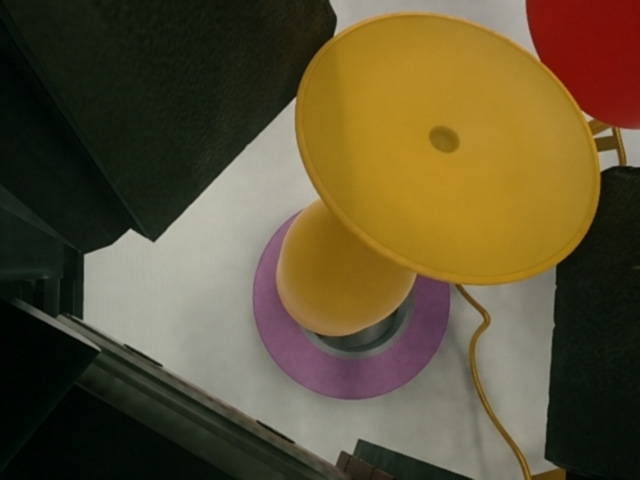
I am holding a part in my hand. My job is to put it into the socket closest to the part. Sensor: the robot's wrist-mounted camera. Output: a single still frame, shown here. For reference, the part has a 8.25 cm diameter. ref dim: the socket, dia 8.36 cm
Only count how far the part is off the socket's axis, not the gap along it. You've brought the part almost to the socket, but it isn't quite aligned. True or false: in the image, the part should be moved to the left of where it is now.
False
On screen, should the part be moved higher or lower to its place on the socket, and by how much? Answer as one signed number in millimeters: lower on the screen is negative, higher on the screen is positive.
-13.1 mm
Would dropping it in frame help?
Yes
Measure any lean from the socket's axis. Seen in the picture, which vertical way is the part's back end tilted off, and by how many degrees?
Up, 11°
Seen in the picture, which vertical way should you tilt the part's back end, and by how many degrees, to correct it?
Down, 11°
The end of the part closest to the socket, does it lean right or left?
It leans left.
